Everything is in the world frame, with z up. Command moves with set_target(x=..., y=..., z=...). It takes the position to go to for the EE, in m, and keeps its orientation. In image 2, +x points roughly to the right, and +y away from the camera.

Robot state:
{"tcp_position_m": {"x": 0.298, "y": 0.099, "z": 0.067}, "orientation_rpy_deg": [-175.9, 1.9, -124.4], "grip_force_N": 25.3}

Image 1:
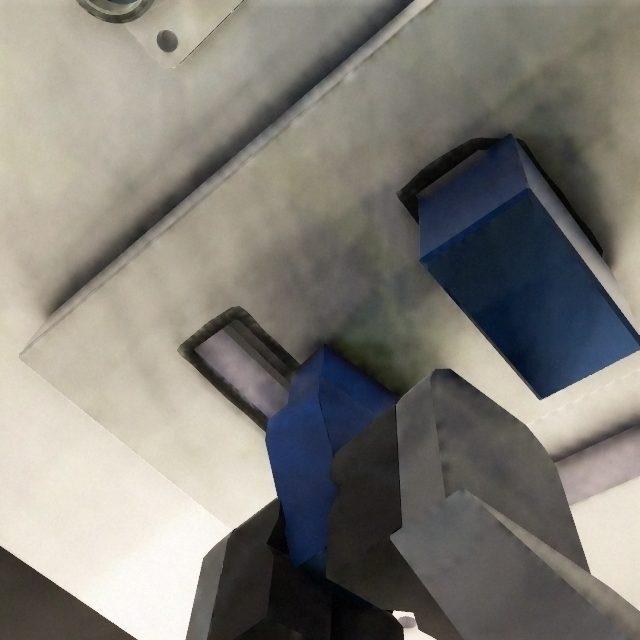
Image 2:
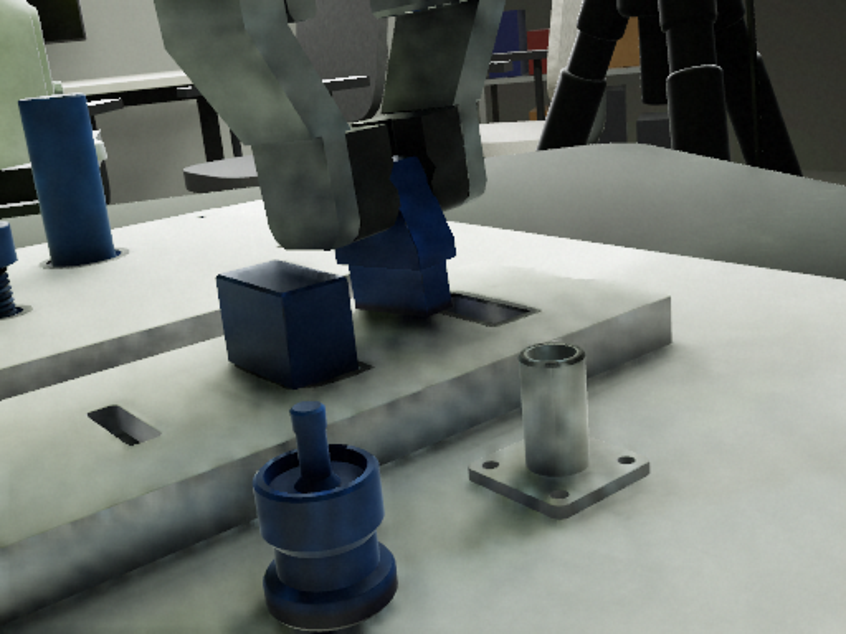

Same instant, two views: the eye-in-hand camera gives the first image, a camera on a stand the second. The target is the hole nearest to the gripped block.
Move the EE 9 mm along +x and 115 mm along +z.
set_target(x=0.307, y=0.099, z=0.182)
